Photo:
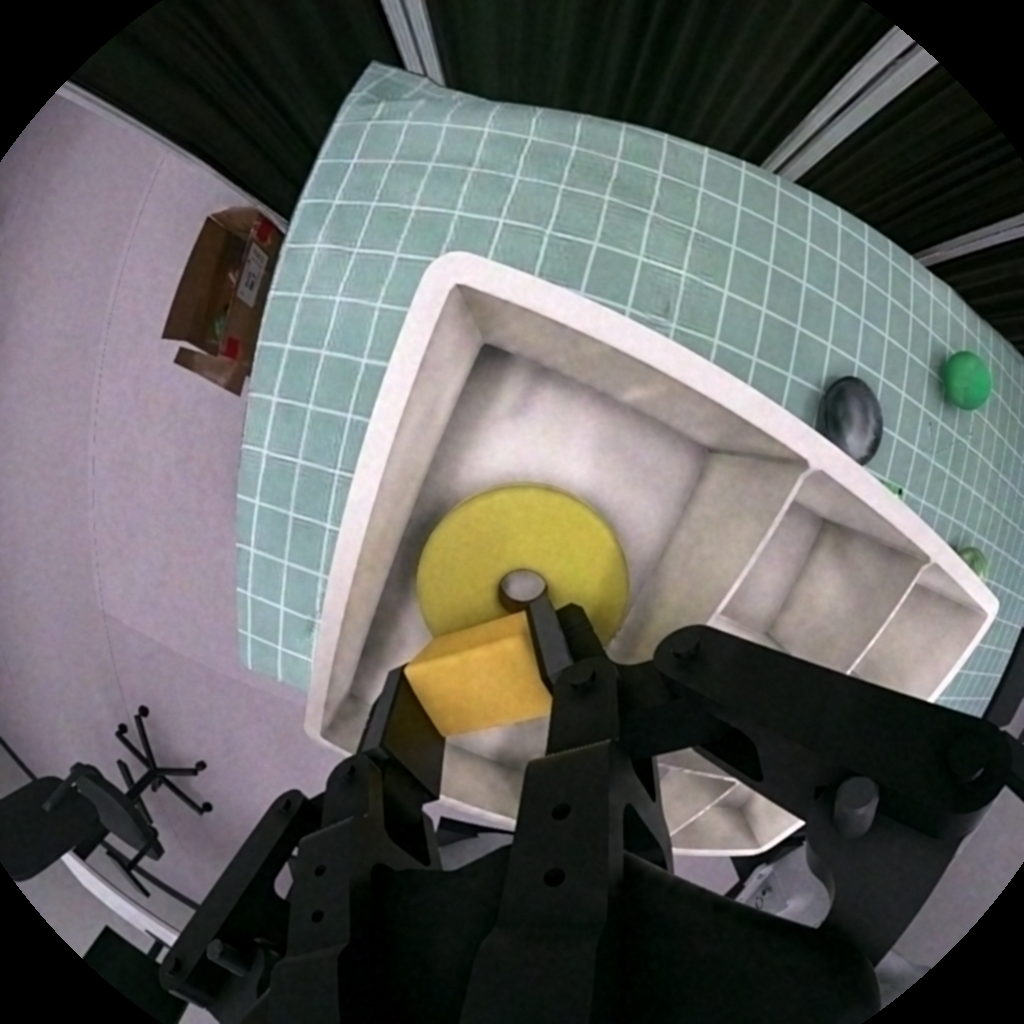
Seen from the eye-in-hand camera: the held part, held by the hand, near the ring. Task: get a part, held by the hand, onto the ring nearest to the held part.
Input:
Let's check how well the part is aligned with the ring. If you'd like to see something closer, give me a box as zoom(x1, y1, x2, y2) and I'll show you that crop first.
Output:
zoom(170, 360, 680, 870)
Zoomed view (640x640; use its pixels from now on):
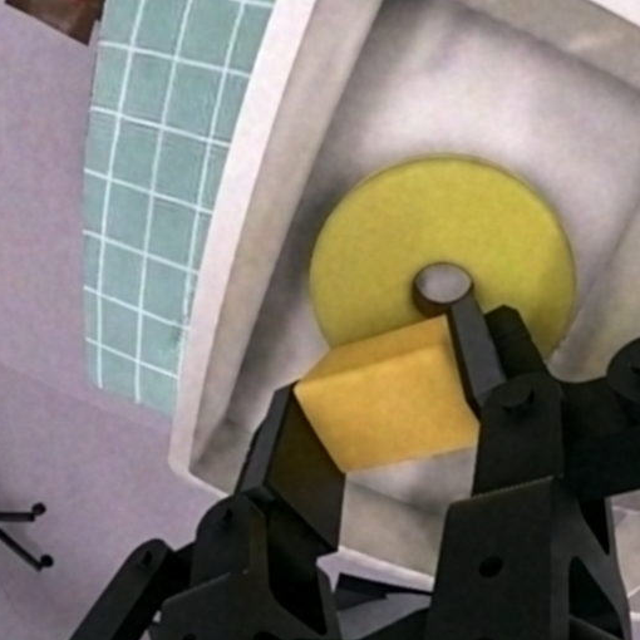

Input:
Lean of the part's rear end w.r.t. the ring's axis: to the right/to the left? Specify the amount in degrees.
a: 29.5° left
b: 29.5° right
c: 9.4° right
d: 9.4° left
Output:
d

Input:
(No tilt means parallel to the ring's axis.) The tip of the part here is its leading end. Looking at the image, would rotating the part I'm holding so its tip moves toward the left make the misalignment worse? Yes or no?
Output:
No

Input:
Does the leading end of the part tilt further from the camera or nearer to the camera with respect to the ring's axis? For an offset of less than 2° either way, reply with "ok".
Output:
Further

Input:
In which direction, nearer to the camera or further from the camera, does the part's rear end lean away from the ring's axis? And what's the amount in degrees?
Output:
Nearer, 3.3°

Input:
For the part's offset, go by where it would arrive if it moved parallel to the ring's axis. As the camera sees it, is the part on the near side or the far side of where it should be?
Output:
the far side

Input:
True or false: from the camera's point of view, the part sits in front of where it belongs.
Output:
False

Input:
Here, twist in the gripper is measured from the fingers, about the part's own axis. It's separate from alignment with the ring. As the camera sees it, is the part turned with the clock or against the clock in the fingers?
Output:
with

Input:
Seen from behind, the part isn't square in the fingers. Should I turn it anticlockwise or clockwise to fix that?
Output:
anticlockwise

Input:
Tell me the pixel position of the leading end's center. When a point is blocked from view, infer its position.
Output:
[408, 373]

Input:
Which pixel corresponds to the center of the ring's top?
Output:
[442, 297]

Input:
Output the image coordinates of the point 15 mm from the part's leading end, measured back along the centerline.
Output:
[392, 402]

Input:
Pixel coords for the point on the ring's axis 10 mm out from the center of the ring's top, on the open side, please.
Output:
[442, 314]

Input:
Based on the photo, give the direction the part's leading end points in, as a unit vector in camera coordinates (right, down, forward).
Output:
[0.19, -0.11, 0.98]

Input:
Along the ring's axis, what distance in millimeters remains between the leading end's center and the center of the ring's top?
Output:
3.8 mm

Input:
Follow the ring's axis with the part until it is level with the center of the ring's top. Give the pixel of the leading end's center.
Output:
[409, 366]

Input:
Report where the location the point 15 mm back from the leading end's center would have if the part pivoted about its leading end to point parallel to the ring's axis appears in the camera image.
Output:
[403, 407]
